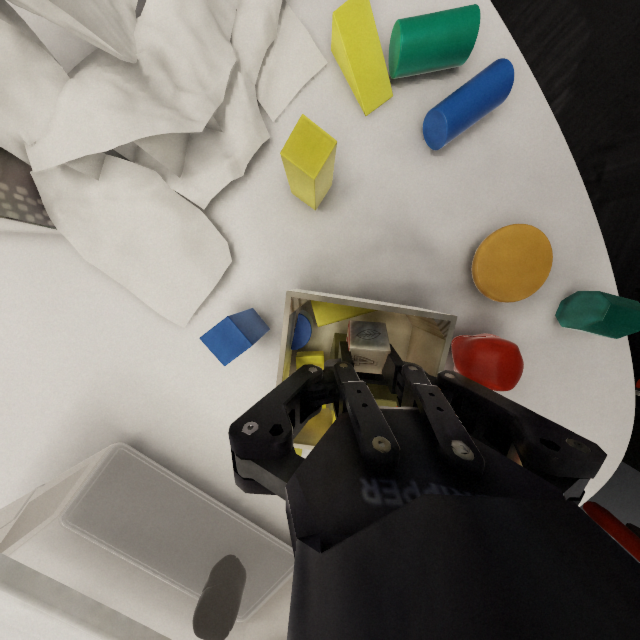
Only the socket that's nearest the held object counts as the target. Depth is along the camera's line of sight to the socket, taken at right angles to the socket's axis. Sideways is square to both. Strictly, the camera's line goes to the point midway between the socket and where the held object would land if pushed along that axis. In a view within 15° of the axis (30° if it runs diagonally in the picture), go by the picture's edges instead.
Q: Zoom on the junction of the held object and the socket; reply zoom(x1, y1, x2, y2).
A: zoom(310, 310, 410, 410)
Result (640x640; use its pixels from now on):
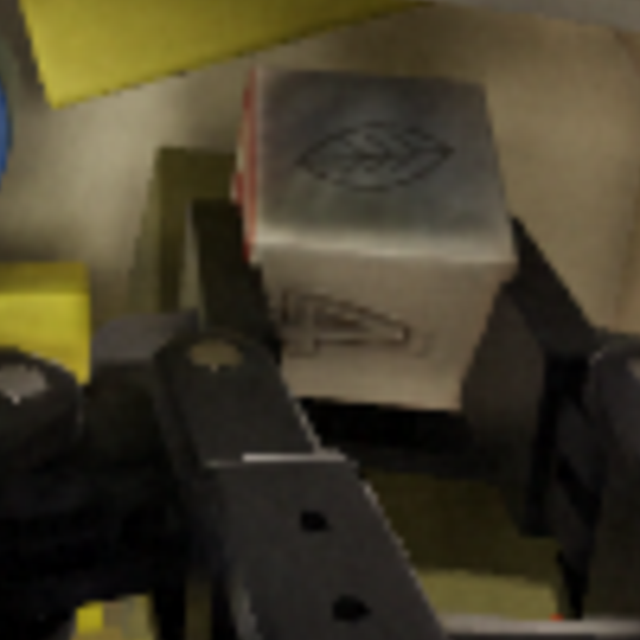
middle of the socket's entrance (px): (329, 333)
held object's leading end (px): (336, 308)
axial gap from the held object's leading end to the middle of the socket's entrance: 0.0047 m

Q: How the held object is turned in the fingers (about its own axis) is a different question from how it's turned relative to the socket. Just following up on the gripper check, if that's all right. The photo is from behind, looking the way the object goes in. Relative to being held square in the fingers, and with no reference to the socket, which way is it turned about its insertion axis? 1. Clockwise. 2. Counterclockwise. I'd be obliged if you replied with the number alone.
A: 1

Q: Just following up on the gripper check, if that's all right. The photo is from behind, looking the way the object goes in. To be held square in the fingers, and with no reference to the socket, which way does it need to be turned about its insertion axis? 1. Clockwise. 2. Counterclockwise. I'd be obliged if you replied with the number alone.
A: 2
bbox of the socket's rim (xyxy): [209, 226, 467, 455]
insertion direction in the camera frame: [-0.10, 0.73, 0.68]
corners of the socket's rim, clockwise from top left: (209, 226), (430, 252), (467, 455), (214, 427)
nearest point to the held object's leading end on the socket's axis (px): (338, 312)

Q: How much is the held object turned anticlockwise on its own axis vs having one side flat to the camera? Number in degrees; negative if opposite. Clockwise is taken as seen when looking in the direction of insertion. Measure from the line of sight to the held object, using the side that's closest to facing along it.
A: 13.5
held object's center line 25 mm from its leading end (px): (367, 180)
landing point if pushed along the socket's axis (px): (327, 329)

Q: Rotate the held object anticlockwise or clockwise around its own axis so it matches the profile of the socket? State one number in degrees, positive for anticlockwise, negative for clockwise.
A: 2.2
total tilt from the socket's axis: 5.4°
